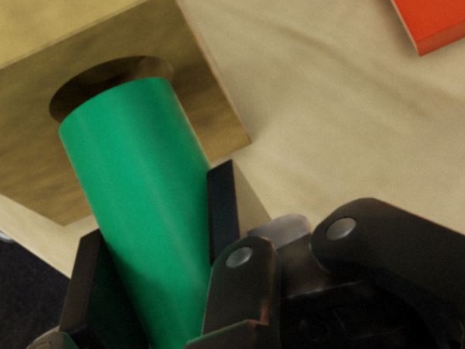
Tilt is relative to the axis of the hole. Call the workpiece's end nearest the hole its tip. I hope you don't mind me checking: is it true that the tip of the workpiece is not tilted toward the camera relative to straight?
No

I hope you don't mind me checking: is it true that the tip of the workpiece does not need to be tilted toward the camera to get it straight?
Yes

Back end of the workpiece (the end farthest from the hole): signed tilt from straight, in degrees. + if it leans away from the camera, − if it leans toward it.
7°

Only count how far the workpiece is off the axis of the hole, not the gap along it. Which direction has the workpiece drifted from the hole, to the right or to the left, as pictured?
It has drifted to the left.

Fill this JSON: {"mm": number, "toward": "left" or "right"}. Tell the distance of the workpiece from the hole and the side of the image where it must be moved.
{"mm": 0.7, "toward": "right"}

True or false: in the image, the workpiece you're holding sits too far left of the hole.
True

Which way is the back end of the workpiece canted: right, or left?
It's canted right.
